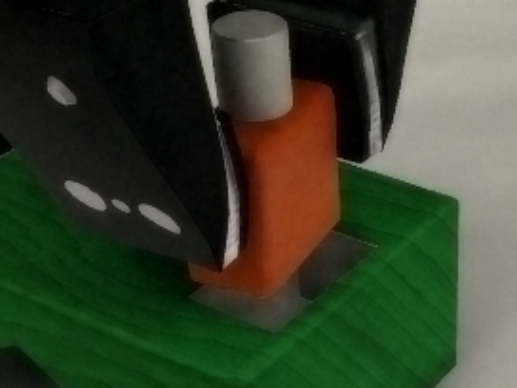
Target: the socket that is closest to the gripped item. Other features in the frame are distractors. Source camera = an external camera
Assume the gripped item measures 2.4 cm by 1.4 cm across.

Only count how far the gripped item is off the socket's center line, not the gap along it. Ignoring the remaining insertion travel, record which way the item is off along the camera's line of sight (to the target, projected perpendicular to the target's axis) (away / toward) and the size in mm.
Toward, 2.5 mm
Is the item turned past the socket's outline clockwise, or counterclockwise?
counterclockwise
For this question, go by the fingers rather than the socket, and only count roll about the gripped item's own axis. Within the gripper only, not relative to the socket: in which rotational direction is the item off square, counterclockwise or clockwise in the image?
Counterclockwise
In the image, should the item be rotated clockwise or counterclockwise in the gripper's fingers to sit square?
clockwise
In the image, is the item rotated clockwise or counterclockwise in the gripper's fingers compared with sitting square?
counterclockwise
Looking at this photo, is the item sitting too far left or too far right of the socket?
It's sitting too far left.
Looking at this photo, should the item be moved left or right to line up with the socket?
It should be moved right.
